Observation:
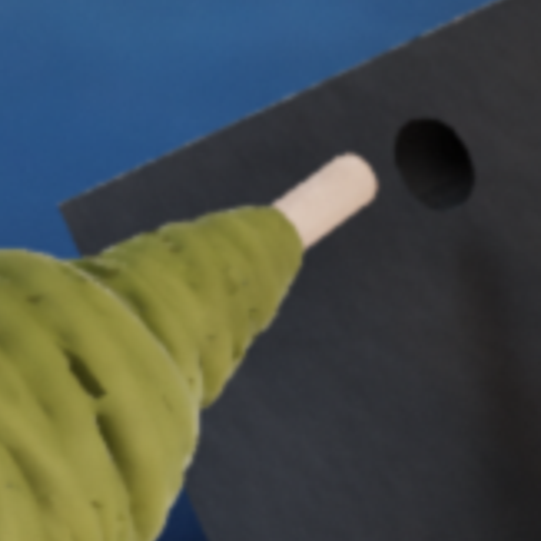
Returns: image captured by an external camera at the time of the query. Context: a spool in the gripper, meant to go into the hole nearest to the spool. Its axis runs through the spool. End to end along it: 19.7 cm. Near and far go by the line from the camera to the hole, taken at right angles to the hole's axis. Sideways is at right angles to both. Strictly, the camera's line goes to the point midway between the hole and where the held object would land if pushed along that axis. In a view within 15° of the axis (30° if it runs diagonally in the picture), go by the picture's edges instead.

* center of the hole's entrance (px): [433, 163]
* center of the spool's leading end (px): [359, 174]
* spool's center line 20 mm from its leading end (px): [189, 299]
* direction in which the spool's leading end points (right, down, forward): [0.70, -0.41, 0.59]
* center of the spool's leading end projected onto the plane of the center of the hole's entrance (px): [441, 134]
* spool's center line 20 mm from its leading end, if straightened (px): [192, 257]

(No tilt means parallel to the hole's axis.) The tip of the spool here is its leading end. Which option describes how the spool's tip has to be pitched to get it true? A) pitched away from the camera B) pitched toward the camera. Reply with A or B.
A

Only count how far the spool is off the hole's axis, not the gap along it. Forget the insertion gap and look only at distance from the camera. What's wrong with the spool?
Too close to the camera.

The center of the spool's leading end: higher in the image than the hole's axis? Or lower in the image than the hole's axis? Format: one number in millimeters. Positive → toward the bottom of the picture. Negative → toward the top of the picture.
-1.9

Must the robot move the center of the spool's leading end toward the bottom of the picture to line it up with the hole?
yes

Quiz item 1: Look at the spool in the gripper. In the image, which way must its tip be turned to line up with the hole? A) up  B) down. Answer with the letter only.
B

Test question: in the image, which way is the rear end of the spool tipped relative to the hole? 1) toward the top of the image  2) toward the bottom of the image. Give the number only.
2
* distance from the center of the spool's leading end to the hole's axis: 3.0 mm
